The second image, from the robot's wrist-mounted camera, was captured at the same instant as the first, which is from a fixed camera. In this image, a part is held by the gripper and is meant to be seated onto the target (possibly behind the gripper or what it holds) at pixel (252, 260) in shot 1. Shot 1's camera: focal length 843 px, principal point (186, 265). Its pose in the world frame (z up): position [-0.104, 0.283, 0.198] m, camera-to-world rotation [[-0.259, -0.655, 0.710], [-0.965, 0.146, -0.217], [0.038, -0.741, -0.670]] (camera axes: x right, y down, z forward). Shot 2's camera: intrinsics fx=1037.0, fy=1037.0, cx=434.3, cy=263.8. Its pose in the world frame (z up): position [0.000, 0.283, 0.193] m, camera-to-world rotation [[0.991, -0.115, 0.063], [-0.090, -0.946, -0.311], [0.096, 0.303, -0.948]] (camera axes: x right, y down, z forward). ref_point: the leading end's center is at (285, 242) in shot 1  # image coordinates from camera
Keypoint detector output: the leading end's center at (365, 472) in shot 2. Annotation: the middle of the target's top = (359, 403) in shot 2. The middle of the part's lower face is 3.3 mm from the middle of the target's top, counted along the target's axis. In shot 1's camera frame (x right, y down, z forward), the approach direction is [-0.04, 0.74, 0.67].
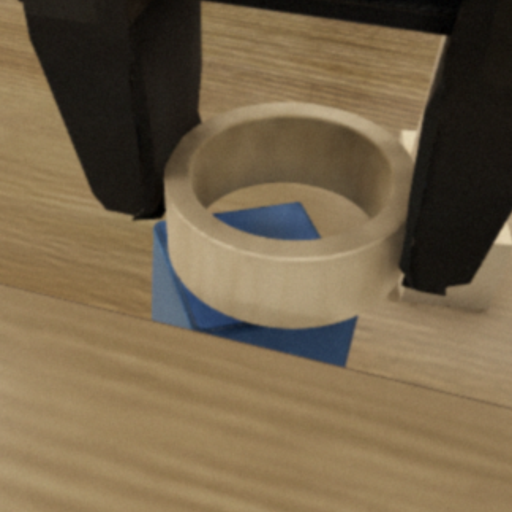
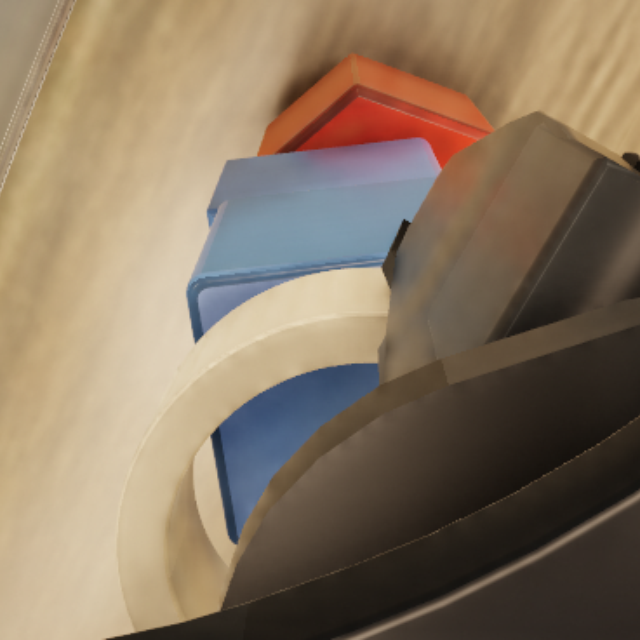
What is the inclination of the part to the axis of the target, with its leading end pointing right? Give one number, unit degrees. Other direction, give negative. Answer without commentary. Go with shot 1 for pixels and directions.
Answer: 4

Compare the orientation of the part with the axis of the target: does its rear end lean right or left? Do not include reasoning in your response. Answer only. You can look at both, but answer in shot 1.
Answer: Left

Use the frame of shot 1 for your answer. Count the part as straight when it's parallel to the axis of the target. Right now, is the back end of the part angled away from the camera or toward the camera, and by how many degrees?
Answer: Toward the camera, 2 degrees

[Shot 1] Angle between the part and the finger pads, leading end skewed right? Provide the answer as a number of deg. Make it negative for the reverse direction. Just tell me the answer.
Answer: 0

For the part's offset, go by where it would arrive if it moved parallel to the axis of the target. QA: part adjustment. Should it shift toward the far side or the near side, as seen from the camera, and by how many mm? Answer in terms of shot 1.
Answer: Near side, 2 mm

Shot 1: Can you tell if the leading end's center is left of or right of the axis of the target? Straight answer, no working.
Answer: Right
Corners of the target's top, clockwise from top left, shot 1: (150, 219), (301, 198), (366, 307), (193, 336)
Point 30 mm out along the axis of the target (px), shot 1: (270, 111)
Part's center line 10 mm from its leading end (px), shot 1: (288, 196)
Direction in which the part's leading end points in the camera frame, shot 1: [0.03, 0.72, 0.69]
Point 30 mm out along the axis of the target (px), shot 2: (370, 589)
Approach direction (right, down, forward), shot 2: [-0.10, -0.30, 0.95]
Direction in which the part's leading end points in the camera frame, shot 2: [-0.08, -0.23, 0.97]
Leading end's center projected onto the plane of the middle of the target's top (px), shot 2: (364, 456)
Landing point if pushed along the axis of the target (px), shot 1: (283, 256)

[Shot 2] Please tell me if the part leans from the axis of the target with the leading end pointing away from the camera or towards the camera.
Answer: Away

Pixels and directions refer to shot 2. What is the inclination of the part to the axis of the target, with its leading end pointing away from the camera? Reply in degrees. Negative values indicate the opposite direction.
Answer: 4

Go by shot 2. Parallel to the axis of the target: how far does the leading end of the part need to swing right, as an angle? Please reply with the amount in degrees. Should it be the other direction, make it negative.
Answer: -1
